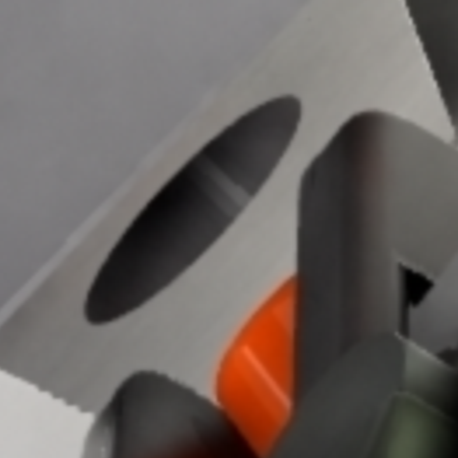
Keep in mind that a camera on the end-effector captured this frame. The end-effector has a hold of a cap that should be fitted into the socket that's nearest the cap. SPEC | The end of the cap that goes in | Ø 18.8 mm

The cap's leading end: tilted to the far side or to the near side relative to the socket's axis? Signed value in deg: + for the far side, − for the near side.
8
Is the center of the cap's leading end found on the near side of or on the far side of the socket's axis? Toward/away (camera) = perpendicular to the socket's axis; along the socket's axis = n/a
Near side
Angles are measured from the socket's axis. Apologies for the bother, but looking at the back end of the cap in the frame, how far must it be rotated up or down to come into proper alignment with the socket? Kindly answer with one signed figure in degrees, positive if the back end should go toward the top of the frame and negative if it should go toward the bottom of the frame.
+5°
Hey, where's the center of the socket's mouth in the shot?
(195, 210)
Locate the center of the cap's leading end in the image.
(311, 315)
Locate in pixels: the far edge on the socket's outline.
(221, 235)
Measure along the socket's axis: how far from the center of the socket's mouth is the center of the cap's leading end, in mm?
11 mm
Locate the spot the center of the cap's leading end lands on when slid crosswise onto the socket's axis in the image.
(315, 323)
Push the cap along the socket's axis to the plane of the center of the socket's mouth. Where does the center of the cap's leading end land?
(189, 200)
